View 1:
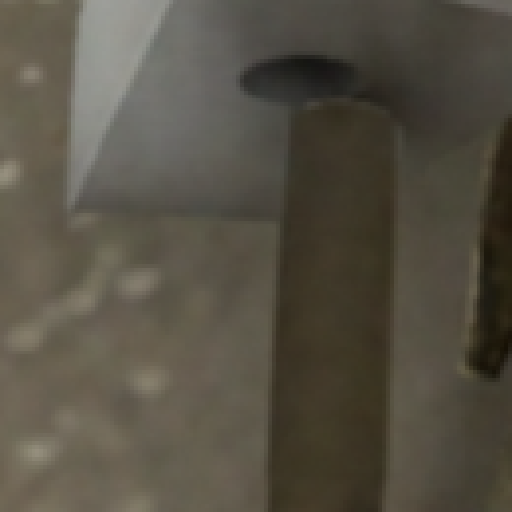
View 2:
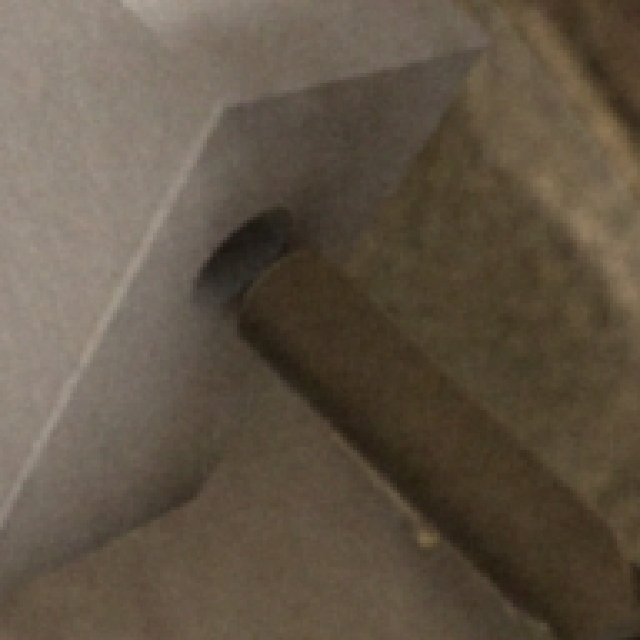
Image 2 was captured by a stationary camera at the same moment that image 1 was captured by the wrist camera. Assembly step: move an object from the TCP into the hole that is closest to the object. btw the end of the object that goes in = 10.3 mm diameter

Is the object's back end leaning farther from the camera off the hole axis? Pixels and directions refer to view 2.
no
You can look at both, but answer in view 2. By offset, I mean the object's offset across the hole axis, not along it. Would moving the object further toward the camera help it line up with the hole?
Yes
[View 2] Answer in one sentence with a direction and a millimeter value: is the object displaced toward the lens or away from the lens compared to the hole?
It is displaced 6.5 mm away from the lens.
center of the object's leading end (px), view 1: [343, 123]
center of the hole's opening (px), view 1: [303, 81]
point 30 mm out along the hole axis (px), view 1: [299, 407]
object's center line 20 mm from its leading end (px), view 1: [333, 319]
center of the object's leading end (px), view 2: [276, 292]
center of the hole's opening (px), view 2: [242, 258]
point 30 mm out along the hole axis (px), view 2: [495, 521]
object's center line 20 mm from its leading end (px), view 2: [437, 447]
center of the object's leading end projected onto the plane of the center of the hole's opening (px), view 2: [262, 276]
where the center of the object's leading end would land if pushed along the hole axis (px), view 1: [343, 105]
